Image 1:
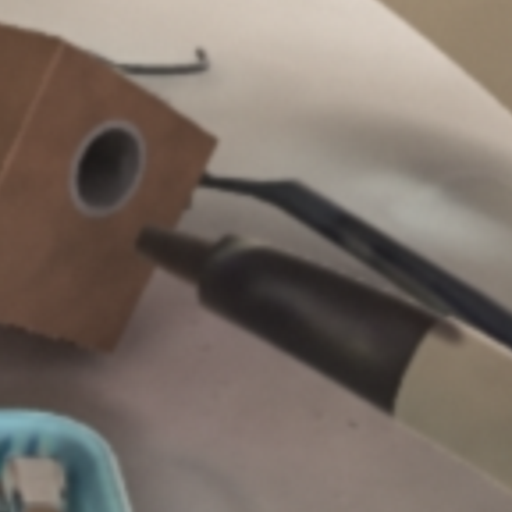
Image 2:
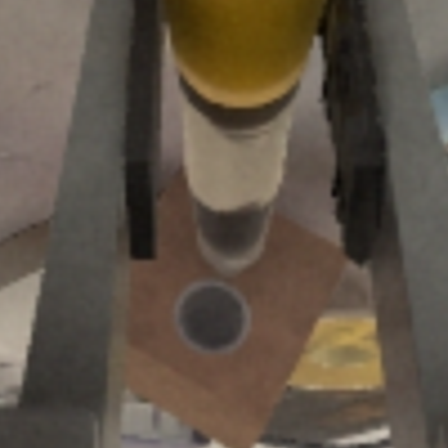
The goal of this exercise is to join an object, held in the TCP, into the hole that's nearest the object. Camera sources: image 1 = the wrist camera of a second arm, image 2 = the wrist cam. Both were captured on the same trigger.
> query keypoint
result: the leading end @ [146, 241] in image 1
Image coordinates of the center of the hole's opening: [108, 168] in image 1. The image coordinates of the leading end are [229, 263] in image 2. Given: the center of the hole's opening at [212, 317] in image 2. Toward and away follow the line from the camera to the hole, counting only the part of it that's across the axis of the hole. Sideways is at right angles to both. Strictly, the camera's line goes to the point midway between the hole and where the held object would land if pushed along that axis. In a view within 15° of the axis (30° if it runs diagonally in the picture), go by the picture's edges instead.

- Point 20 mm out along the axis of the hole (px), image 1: [216, 213]
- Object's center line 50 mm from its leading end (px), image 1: [457, 389]
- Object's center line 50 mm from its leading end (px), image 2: [234, 157]
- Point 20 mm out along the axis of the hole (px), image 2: [223, 283]
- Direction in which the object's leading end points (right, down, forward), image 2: [0.05, 0.54, 0.84]
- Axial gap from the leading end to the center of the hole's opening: 10.6 mm
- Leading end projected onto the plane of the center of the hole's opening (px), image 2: [223, 281]
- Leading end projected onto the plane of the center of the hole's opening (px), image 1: [92, 217]

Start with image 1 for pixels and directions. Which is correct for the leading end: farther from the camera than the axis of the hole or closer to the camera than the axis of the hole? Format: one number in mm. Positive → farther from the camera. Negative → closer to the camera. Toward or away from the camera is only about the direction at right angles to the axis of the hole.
1.2

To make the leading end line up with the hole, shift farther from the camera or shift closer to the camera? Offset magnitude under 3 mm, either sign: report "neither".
neither

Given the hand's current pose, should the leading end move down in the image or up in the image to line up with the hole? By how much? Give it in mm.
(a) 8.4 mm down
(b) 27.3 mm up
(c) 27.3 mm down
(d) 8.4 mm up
d

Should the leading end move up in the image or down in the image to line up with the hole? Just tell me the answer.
Up

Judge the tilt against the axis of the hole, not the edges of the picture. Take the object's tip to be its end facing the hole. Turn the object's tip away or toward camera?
away

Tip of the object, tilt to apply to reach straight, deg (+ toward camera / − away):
-6°
